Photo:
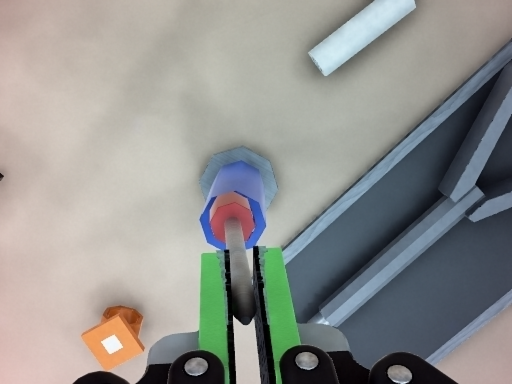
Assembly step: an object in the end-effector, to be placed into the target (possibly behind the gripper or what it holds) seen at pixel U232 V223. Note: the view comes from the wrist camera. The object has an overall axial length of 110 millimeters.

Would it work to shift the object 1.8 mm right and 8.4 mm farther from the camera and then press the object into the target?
No. Swing the object's back end 5 degrees left, pivoting on its leading end. Then make that move, and guide it straight in.
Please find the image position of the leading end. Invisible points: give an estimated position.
(230, 211)
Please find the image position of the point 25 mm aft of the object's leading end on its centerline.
(233, 227)
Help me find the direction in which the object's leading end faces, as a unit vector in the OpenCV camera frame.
[-0.08, -0.22, 0.97]
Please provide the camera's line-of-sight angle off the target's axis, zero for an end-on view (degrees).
18
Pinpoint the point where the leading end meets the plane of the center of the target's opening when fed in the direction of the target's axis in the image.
(231, 205)
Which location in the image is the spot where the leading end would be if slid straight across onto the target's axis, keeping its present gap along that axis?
(231, 229)
